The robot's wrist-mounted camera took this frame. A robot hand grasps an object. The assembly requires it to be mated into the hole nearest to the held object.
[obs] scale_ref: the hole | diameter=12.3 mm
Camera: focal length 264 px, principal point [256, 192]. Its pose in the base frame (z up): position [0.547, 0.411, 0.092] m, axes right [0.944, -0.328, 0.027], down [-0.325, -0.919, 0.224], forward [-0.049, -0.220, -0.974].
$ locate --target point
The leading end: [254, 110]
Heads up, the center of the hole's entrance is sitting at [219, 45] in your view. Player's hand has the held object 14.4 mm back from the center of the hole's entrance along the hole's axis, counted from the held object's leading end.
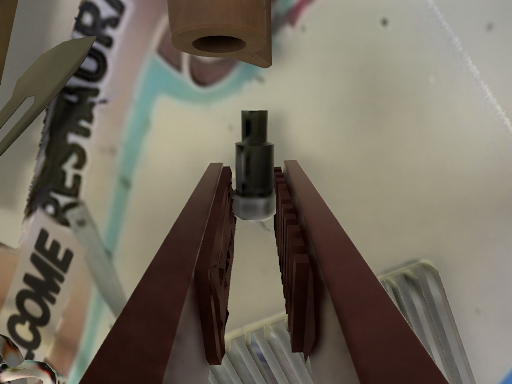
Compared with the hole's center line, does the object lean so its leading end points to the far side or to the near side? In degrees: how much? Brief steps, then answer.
If it were straight, the object would be seen about 86° from end-on
It's seen about 91° from end-on
Its tail end leans 91 - 86 = 5° to the far side, so its leading end points to the near side
=> 5° to the near side

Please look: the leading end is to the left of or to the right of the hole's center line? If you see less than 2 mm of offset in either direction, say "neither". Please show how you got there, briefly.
Leading end at [254, 110], hole at [219, 45]
Gap along the axis ≈ 14.4 mm
Pushed straight in, it lands at [252, 46]
Its miss has a component of 33.1 px right
Scale that way ≈ 4.3 px/mm
Offset = 33.1 / 4.3 = 7.7 mm
=> Right

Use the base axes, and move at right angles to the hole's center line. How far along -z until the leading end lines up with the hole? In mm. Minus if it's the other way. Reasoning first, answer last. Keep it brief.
Move right ≈ -7.7 mm, along [0.95, -0.30, -0.03]
Move to the far side ≈ -1.4 mm, along [-0.03, 0.01, -1.00]
z: -7.7 × -0.03 + -1.4 × -1.0 = 1.6 mm
=> -1.6

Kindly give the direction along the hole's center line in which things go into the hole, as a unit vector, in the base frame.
[0.30, 0.95, 0.00]

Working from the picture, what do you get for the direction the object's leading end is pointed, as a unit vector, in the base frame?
[0.32, 0.94, 0.10]

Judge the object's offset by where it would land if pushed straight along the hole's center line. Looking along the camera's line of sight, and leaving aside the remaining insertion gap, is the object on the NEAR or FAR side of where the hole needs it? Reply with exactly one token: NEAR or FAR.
FAR

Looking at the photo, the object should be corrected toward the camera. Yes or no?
Yes

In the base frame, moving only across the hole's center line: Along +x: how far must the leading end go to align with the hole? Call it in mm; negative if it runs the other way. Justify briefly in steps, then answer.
Move right ≈ -7.7 mm, along [0.95, -0.30, -0.03]
Move to the far side ≈ -1.4 mm, along [-0.03, 0.01, -1.00]
x: -7.7 × 0.95 + -1.4 × -0.03 = -7.3 mm
=> -7.3
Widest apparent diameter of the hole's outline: 55 px
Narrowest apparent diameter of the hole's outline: 18 px
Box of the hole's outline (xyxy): [191, 35, 246, 52]
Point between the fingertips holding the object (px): [254, 197]
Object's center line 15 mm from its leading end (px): [254, 169]
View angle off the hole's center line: 74°
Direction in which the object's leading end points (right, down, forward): [0.00, -0.95, -0.32]
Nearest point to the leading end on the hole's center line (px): [223, 110]
